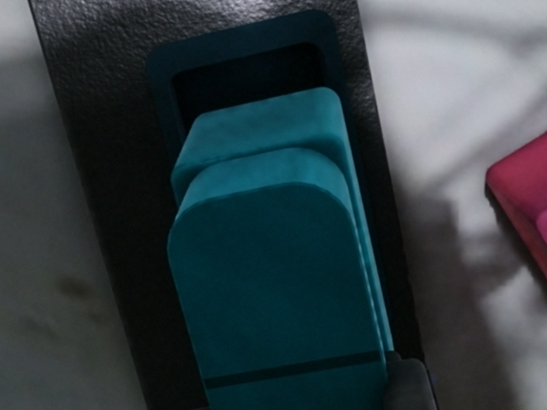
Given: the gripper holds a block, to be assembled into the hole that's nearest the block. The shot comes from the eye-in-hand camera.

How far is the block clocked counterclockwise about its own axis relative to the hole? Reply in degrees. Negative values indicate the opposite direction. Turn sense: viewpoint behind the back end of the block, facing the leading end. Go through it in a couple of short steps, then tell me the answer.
Across its leading end, its midline runs from (223, 250) to (366, 223)
Matched to the hole, that would run from (223, 249) to (367, 224)
So it's rolled about 1° counterclockwise
=> 1
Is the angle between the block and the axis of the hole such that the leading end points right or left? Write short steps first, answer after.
Leading end at (294, 237)
50 mm back along its center line: (291, 349)
If it were straight, that would be at (320, 349)
The difference has a component of 28.5 px left
At about 6.06 px/mm, that's 28.5 / 6.06 = 4.7 mm
Its back end leans asin(4.7 / 50) = 5° that way, so its leading end points right
=> Right
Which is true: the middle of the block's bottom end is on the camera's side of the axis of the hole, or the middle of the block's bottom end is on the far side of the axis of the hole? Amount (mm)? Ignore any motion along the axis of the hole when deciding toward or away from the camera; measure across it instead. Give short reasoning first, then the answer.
Leading end at (294, 237), hole at (273, 196)
Gap along the axis ≈ 12.0 mm
Pushed straight in, it lands at (289, 218)
Its miss has a component of 24.9 px away from the camera
Scale that way ≈ 3.99 px/mm
Offset = 24.9 / 3.99 = 6.2 mm
=> Far side, 6.2 mm
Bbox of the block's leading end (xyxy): [188, 82, 394, 375]
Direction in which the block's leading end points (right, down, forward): [0.11, -0.27, 0.96]
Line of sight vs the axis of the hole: 19°
